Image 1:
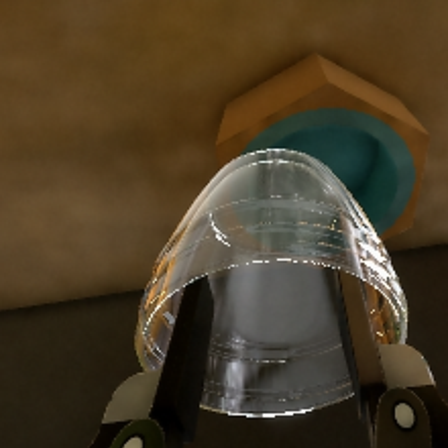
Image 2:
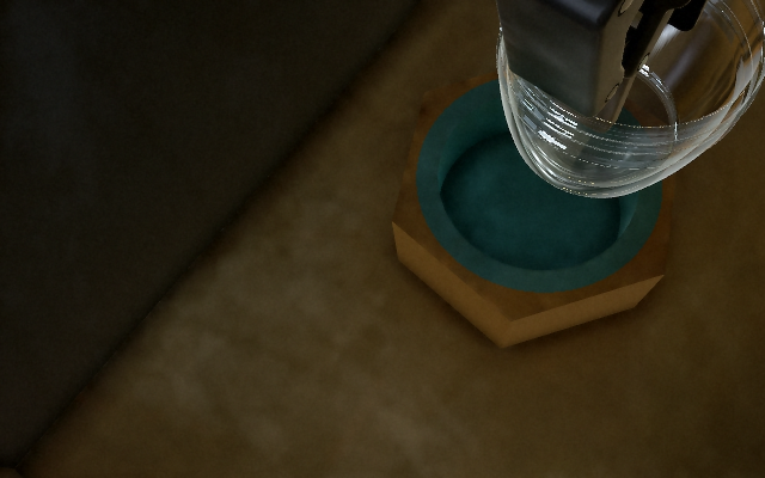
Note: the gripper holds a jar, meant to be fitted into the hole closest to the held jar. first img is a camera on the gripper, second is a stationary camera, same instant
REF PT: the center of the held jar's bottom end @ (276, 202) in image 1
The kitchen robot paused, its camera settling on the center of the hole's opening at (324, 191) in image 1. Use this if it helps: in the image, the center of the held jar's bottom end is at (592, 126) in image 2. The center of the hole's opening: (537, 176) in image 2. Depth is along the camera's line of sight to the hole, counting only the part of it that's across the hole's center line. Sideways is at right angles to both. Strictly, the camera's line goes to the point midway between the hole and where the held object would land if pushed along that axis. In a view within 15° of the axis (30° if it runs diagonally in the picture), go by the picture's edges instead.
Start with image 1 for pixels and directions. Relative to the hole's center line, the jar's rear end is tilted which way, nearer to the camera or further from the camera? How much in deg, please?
0.5° nearer
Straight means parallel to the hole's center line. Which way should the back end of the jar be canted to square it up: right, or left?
It should be canted right.
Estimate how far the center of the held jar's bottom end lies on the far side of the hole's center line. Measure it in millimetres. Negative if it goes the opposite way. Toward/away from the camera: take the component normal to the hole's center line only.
-8
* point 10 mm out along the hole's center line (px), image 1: (327, 204)
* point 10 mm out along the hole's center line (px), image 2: (540, 165)
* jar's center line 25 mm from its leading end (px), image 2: (607, 91)
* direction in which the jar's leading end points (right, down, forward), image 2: [0.05, 0.38, 0.92]
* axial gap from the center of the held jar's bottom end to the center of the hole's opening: 12 mm
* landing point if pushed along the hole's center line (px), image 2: (586, 141)
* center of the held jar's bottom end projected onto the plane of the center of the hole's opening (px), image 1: (275, 186)
